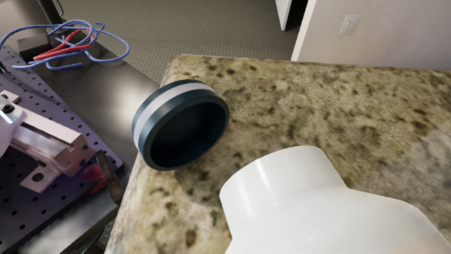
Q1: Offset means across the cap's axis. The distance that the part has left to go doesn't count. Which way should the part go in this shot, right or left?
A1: It should go left.

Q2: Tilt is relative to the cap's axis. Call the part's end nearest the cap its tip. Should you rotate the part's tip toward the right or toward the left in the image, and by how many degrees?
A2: Toward the left, 17°

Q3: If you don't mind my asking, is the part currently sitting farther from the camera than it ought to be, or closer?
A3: closer

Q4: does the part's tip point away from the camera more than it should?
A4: yes

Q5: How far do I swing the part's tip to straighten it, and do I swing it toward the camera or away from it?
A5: 7°, toward the camera
